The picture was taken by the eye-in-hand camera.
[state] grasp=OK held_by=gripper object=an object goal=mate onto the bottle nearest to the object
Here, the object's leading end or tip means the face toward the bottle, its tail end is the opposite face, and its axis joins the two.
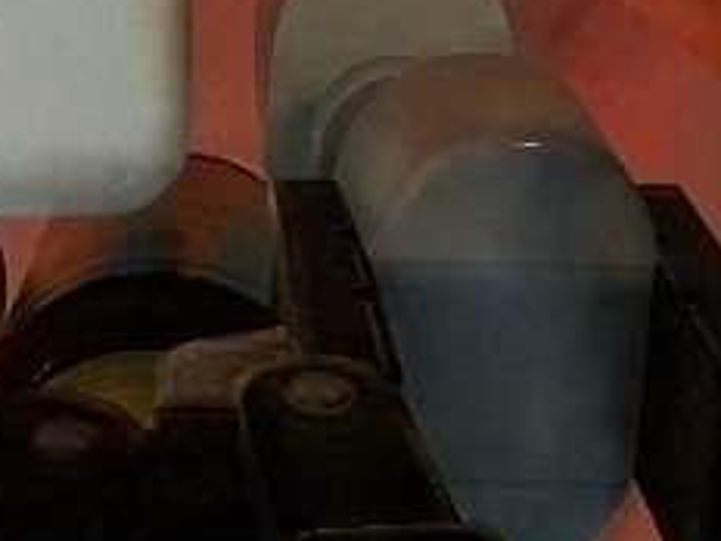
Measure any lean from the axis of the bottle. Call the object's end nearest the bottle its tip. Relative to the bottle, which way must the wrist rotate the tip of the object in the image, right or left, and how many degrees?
Right, 3 degrees
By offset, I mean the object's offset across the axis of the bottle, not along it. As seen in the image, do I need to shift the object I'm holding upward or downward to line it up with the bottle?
upward
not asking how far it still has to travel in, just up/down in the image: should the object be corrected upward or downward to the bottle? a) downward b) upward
b
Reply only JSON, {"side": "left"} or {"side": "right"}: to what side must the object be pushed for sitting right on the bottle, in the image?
{"side": "left"}
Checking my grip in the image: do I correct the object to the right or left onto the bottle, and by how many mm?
Left, 4.9 mm
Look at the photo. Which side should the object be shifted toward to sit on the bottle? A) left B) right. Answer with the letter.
A
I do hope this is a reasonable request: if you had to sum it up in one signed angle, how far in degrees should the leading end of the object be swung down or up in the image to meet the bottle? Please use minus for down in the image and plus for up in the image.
-11°
